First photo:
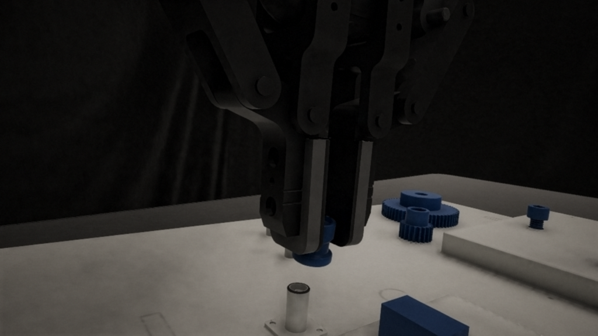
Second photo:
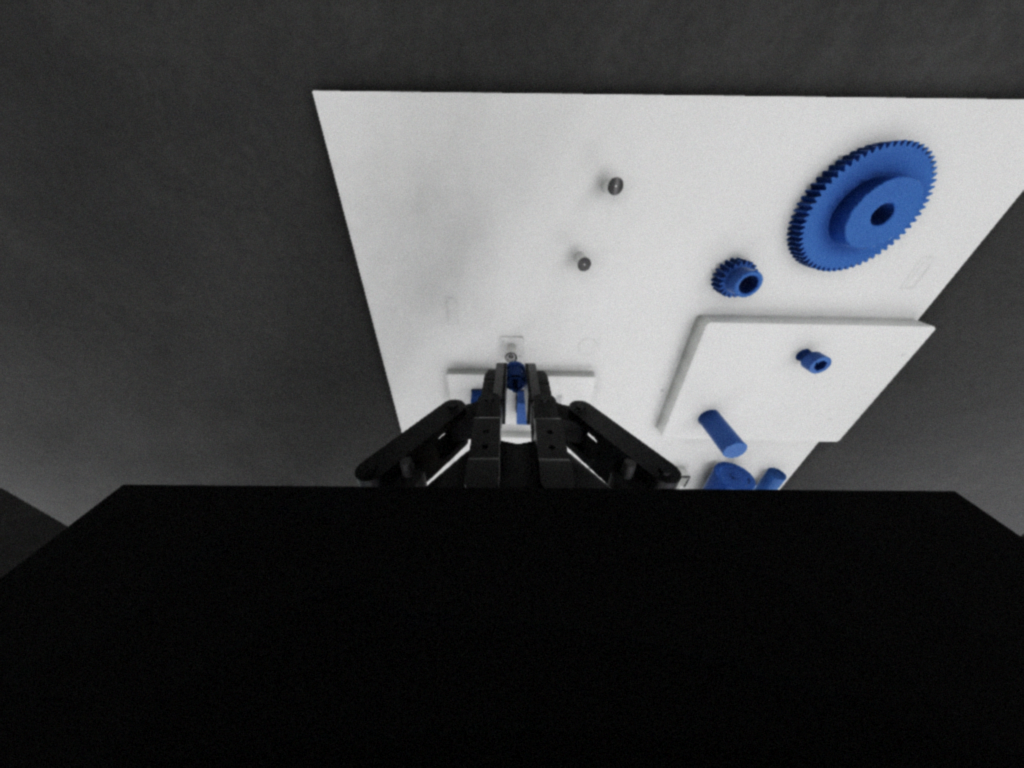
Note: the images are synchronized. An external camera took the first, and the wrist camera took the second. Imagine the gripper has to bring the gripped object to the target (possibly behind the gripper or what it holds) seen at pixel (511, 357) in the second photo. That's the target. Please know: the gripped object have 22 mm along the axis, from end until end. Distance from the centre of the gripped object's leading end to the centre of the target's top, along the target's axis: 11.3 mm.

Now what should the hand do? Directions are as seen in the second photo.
Swing the gripped object's back end 6 degrees towards the camera, pivoting on its leading end. Move the gripped object 3.0 mm left and 2.5 mm towards the camera. Then guide it straight on.

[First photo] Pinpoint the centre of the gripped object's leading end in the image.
(311, 258)

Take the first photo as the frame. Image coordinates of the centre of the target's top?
(298, 287)

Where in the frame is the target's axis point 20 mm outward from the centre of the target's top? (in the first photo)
(302, 233)

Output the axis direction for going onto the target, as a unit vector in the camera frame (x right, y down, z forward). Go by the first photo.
[-0.07, 0.99, 0.13]

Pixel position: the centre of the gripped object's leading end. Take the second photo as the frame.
(515, 369)

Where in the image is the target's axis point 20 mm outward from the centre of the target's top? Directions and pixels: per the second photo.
(510, 372)

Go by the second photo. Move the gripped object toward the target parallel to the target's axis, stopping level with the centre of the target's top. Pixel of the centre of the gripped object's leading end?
(515, 361)

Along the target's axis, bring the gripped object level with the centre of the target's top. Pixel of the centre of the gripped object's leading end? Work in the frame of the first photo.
(309, 288)
